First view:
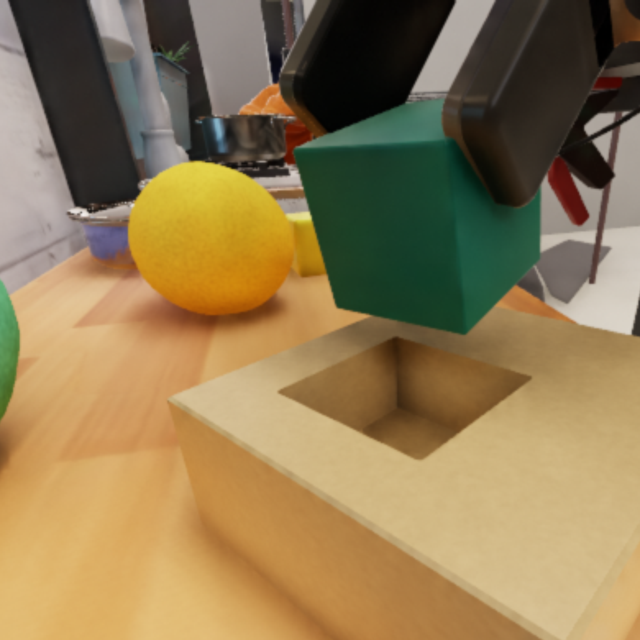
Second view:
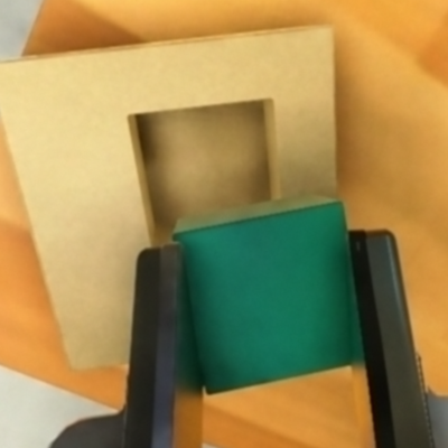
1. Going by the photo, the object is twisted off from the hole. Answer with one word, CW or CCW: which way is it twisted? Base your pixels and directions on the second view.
CCW
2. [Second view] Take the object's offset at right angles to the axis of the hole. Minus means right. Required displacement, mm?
4.5 mm
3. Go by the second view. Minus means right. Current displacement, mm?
-4.5 mm
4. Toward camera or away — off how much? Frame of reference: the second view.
19.8 mm away from the camera.
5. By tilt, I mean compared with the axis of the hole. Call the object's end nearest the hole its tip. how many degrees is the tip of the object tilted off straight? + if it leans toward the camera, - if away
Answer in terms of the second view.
-13°
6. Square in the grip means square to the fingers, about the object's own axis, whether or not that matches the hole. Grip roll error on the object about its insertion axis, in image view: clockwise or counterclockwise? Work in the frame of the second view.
counterclockwise
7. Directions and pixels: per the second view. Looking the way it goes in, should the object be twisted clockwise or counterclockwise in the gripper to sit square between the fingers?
It should be twisted clockwise in the gripper.
